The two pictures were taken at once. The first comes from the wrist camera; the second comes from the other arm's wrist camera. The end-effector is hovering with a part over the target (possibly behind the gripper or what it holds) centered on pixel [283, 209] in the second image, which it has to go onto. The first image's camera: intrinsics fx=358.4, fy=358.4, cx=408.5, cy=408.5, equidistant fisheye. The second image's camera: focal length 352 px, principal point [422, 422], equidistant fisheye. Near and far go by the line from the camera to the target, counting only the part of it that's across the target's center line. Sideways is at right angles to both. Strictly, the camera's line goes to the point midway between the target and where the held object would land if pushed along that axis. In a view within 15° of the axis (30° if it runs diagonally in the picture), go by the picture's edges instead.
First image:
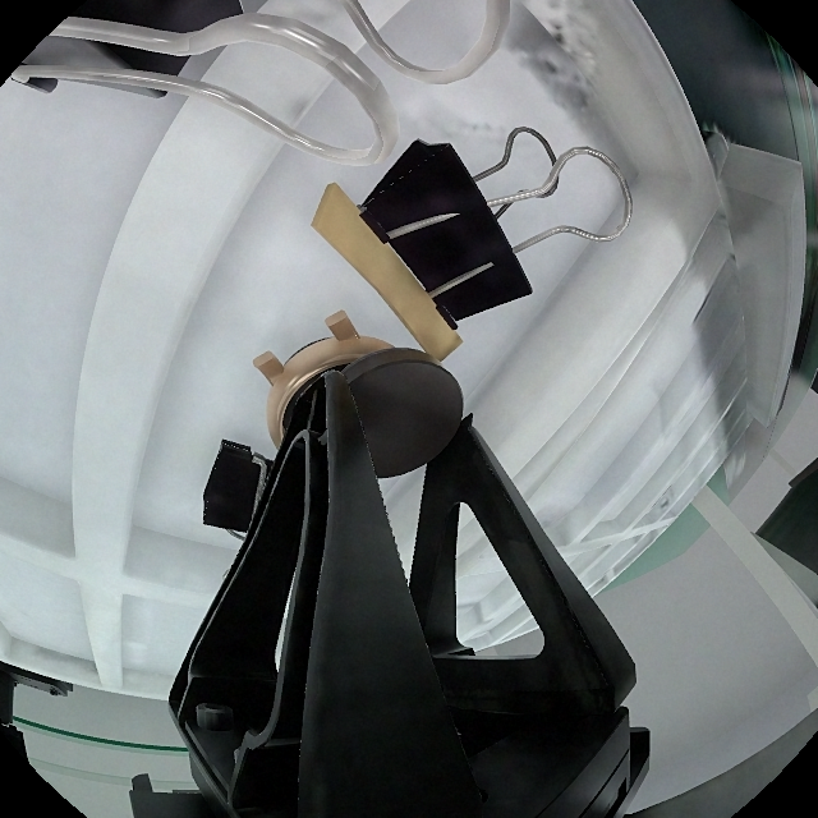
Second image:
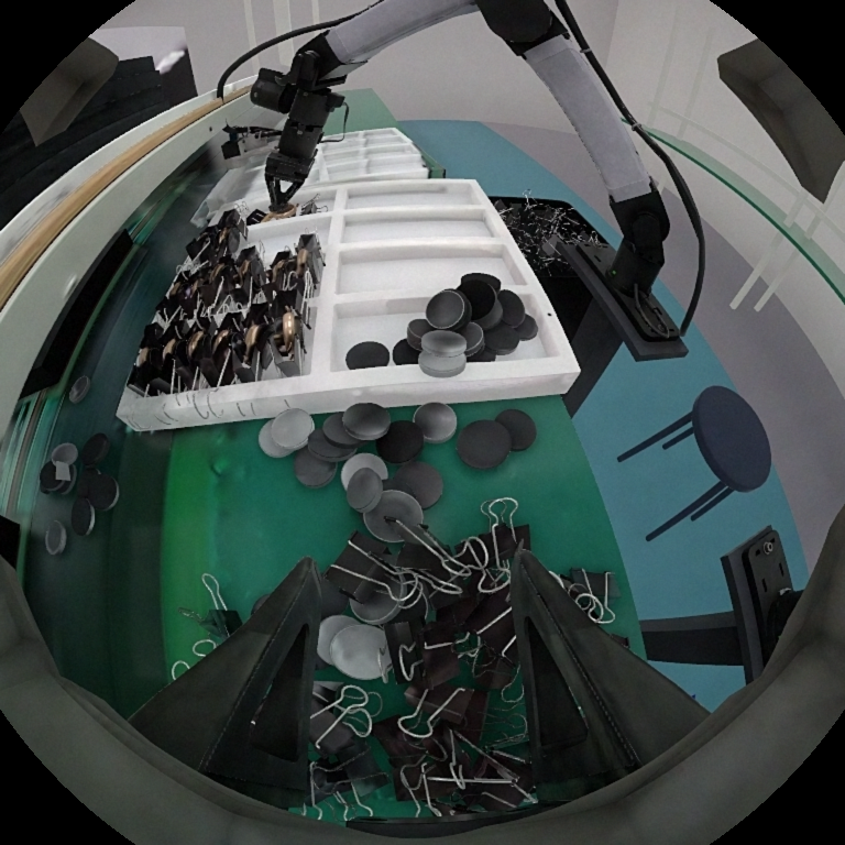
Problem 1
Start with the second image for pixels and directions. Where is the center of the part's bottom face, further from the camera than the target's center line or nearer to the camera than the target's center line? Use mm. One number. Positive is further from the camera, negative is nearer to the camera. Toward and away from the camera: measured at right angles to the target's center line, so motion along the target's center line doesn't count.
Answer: +7.2
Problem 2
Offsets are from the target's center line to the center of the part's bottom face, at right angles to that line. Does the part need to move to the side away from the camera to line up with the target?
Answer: No
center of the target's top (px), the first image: [351, 423]
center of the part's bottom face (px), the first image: [388, 409]
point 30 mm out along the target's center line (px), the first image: [388, 519]
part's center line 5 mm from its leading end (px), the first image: [394, 421]
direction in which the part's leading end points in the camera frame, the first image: [-0.35, -0.58, 0.74]
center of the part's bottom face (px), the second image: [279, 207]
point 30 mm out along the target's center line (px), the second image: [280, 193]
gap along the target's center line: 2.0 mm
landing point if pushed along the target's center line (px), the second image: [279, 208]
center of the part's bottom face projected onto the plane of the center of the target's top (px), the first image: [385, 404]
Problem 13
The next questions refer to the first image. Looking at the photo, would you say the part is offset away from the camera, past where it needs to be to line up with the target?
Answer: No
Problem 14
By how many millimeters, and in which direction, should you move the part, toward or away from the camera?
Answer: 1.0 mm away from the camera
